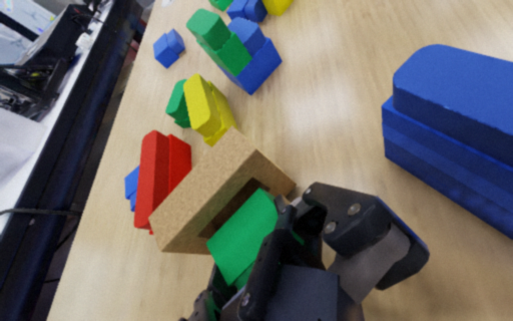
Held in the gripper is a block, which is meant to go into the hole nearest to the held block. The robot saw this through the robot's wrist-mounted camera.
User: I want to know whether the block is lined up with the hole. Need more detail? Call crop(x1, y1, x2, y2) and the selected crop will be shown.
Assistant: crop(130, 130, 300, 300)
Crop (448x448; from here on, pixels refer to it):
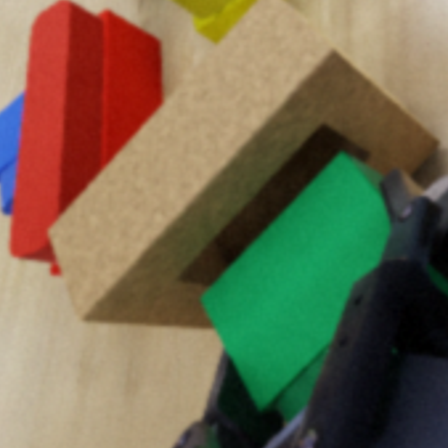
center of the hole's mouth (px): (278,213)
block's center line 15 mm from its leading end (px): (321,270)
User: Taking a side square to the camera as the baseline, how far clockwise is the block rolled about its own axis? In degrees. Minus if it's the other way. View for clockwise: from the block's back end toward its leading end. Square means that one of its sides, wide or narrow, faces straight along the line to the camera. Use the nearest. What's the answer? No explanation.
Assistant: -19
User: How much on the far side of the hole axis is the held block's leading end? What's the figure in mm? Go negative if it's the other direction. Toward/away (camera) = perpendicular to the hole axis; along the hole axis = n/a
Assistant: 7.9
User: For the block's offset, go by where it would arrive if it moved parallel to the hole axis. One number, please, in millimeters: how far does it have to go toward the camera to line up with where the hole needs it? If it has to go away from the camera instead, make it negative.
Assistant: +7.9 mm
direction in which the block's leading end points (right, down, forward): [-0.55, -0.58, 0.60]
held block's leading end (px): (296,234)
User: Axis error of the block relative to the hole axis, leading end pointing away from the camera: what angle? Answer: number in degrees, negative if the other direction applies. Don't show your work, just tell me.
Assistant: -1
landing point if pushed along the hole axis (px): (288,222)
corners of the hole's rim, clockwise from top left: (322,122), (371,154), (241,291), (174,280)
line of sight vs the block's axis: 62°
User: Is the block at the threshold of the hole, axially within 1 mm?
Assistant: no
